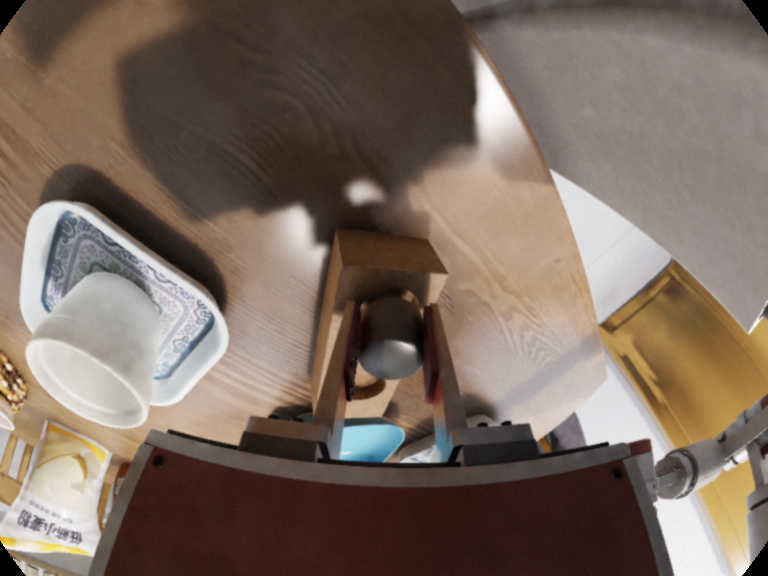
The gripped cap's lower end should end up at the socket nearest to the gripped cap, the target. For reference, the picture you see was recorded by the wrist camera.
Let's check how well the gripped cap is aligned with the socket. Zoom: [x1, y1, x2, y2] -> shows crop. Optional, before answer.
[330, 260, 450, 380]
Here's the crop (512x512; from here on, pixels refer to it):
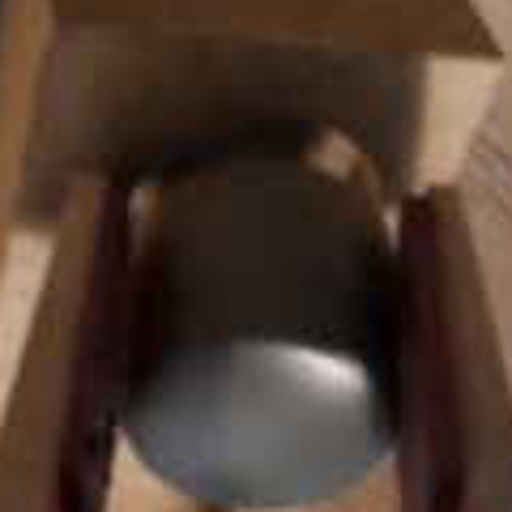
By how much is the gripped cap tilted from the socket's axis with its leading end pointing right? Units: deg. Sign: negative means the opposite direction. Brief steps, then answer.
Leading end at (263, 261)
20 mm back along its center line: (261, 386)
If it were straight, that would be at (303, 388)
The difference has a component of 39.3 px left
At about 9.2 px/mm, that's 39.3 / 9.2 = 4.3 mm
Its back end leans asin(4.3 / 20) = 12° that way, so its leading end points right
Final answer: 12
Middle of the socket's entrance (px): (252, 221)
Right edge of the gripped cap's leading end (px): (393, 240)
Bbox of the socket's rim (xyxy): [123, 118, 378, 312]
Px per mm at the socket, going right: 8.1
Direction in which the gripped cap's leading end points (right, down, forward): [0.03, -0.60, 0.80]
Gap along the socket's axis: 7.2 mm
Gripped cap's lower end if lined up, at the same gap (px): (265, 262)
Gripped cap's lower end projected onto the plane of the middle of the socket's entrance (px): (251, 220)
